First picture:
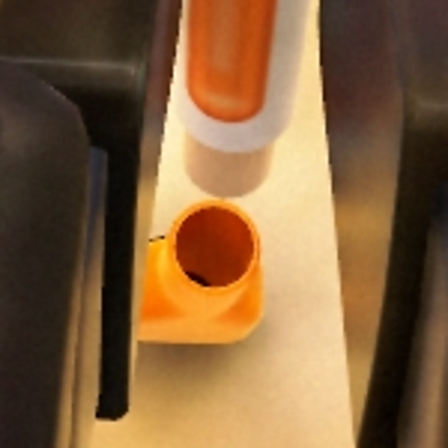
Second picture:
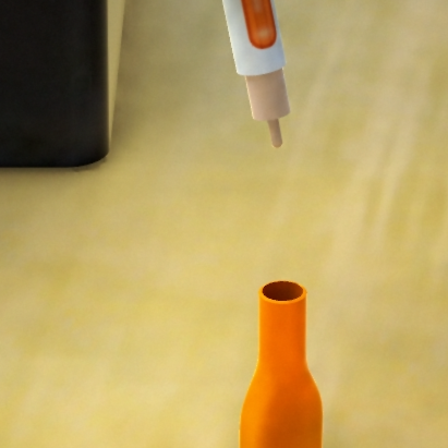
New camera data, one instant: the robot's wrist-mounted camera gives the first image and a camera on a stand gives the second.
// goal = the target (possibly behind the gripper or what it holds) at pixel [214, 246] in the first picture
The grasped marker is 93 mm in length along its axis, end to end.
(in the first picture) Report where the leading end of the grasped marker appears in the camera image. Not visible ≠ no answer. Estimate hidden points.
(222, 192)

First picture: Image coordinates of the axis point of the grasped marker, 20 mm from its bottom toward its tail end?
(236, 86)

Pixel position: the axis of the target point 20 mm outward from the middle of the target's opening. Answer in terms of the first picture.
(234, 211)

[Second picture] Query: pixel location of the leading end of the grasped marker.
(278, 147)

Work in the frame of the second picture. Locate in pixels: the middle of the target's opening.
(282, 291)

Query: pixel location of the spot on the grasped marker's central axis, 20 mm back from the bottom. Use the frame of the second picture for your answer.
(261, 56)

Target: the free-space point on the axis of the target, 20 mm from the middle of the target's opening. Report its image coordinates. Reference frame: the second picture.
(283, 207)

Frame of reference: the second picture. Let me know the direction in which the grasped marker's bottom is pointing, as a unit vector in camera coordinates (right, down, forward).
[0.18, 0.92, 0.34]

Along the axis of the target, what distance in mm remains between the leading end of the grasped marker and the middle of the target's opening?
35 mm

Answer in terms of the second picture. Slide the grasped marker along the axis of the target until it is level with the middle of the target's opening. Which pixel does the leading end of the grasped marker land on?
(276, 297)

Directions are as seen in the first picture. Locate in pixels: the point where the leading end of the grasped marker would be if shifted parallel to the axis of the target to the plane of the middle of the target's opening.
(189, 258)

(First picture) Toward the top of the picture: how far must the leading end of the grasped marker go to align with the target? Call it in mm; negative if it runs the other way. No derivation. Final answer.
1

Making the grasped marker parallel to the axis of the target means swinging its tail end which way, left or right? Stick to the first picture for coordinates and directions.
right

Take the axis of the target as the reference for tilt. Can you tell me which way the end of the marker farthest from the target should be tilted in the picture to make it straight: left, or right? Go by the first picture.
Right

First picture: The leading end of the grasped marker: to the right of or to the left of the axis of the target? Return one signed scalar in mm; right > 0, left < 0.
-3

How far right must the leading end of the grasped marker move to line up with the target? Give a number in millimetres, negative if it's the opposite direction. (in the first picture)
3

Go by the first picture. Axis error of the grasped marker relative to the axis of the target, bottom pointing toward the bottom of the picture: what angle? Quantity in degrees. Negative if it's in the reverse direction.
13

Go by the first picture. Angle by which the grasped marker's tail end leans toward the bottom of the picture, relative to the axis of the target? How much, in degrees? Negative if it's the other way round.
-13

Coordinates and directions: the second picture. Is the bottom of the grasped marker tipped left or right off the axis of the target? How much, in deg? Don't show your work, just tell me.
right, 10°

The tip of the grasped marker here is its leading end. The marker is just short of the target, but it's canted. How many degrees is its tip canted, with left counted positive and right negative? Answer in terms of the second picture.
-10°

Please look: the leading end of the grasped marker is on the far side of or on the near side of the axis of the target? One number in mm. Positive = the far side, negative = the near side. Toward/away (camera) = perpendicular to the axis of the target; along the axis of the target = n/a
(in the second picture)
-3

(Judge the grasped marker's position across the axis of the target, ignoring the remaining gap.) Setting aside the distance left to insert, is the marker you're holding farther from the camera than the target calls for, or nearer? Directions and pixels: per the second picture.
Nearer
